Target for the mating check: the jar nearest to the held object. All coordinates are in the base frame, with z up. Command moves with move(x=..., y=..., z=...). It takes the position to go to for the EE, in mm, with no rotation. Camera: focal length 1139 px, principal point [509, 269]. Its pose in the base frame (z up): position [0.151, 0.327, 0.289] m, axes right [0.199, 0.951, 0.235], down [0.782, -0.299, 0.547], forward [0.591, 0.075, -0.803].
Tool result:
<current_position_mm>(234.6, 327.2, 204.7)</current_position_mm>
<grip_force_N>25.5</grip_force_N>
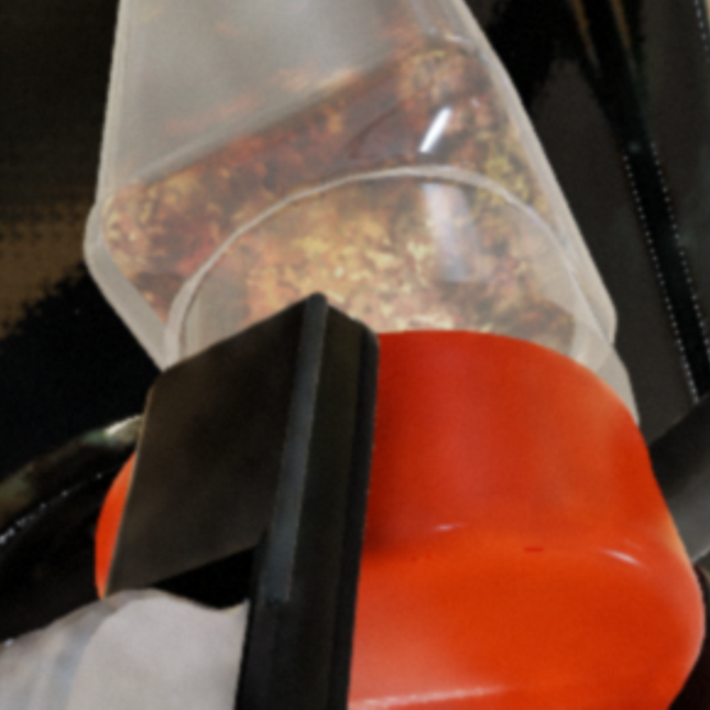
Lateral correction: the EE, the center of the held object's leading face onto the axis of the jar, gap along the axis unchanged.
move(x=235.0, y=332.0, z=204.7)
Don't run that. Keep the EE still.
move(x=234.6, y=327.2, z=204.7)
